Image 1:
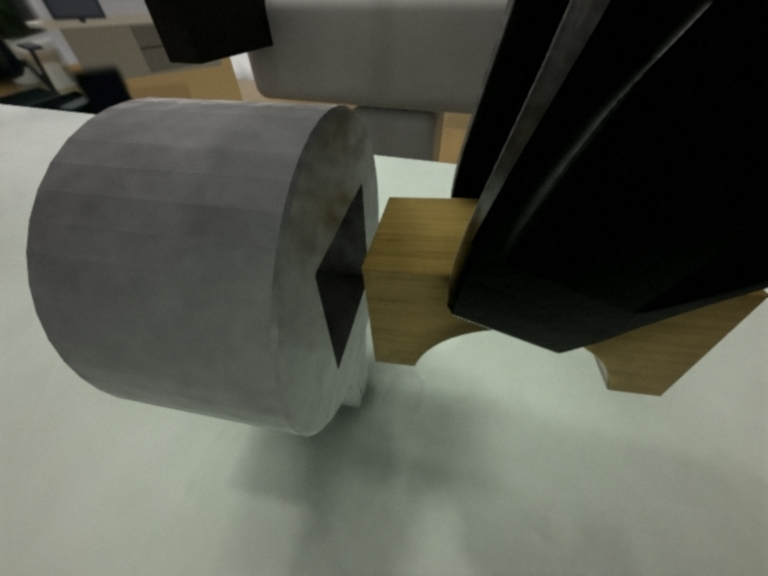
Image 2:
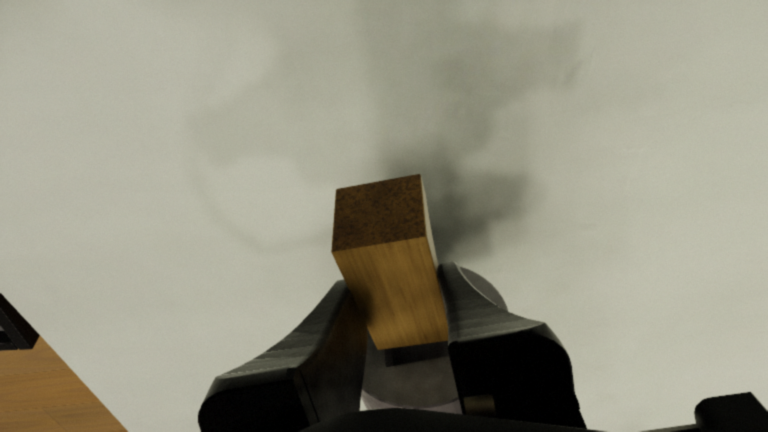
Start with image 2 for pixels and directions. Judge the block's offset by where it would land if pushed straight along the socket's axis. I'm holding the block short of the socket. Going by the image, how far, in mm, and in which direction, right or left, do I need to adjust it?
2.2 mm, right
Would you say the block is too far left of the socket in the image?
Yes
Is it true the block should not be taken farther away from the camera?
Yes
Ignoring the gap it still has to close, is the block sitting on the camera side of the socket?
No
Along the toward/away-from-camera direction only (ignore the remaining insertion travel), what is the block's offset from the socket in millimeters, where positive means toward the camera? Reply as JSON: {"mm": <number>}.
{"mm": -1.9}
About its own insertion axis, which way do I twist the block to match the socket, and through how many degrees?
Counterclockwise, through 4 degrees.
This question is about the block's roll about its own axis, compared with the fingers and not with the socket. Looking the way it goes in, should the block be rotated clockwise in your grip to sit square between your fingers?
No
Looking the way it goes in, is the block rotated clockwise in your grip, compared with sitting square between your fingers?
Yes
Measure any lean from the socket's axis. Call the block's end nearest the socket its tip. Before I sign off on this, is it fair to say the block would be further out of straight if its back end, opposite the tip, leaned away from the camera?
No
